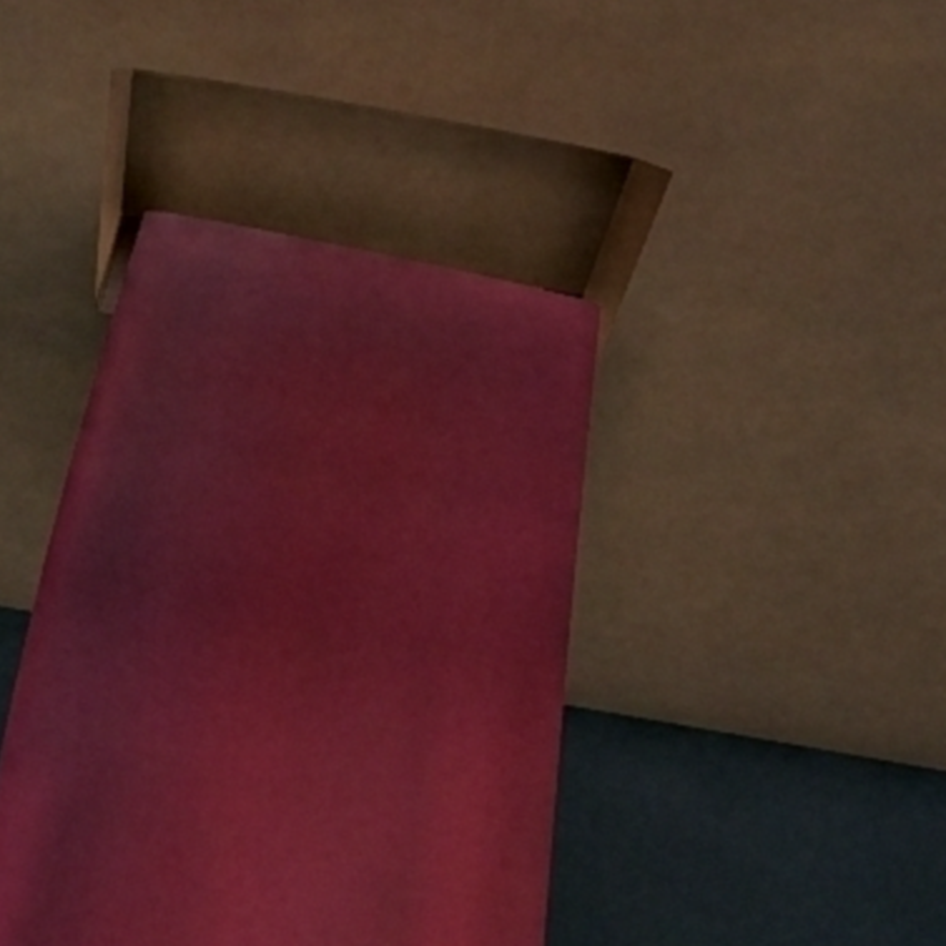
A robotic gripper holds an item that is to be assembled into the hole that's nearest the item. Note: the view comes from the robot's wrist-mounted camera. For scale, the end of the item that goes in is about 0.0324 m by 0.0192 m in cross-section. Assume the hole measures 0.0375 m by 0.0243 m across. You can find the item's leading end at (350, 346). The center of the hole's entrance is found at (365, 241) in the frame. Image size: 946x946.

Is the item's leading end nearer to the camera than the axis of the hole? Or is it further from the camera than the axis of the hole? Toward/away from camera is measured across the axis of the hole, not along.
Further
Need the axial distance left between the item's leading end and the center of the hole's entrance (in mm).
2.2 mm
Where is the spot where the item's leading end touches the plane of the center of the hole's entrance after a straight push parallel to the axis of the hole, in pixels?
(353, 324)
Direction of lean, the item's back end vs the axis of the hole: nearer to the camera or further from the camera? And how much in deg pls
Nearer, 4 deg
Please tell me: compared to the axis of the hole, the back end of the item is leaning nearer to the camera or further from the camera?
Nearer
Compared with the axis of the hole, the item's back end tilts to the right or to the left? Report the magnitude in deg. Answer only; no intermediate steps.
Left, 1 deg
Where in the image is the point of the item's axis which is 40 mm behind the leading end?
(281, 843)
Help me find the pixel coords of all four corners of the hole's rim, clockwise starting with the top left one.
(111, 60), (678, 161), (583, 397), (93, 310)
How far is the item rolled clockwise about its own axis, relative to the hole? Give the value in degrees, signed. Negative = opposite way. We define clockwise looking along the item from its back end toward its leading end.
1
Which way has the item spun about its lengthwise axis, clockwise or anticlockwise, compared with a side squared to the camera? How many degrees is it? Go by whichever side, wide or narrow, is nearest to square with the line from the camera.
Clockwise, 5 deg
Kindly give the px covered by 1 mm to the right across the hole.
14.2
